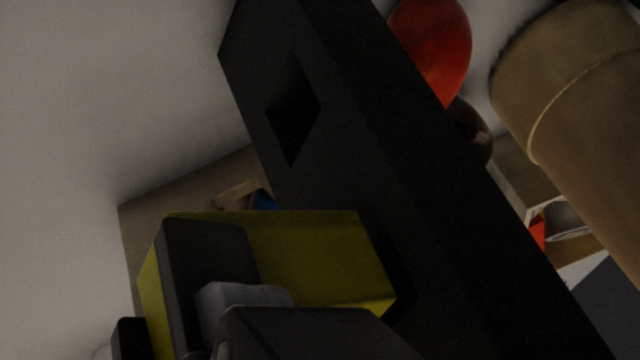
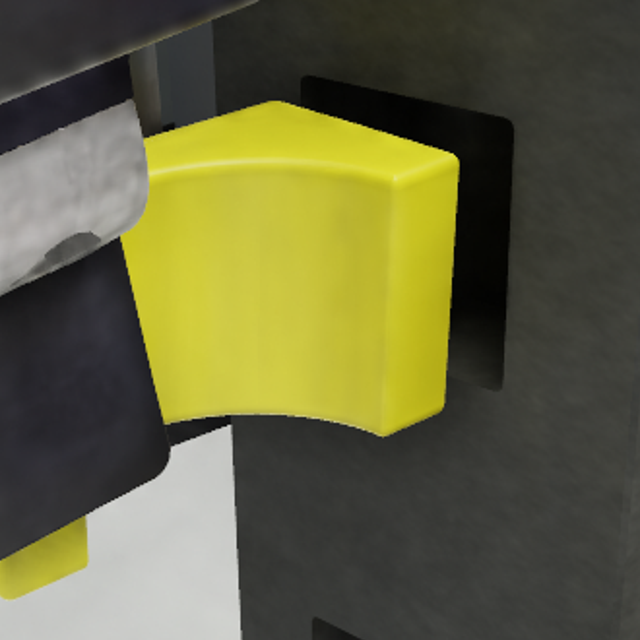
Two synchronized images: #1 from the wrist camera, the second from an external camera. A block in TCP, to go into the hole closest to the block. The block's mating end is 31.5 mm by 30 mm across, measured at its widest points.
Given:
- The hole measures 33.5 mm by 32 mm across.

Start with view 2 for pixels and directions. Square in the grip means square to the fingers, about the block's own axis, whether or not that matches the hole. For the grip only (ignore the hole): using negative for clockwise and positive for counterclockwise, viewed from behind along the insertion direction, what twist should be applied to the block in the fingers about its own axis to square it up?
8°
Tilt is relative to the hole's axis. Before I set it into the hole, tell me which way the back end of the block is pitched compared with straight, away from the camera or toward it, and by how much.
Away from the camera by 2°
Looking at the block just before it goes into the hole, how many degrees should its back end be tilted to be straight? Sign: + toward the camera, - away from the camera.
+2°
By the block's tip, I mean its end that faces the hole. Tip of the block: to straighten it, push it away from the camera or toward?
Away
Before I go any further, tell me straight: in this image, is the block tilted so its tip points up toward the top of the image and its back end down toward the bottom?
No
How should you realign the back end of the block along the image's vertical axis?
Tilt it down
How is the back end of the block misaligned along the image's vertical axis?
Tilted up
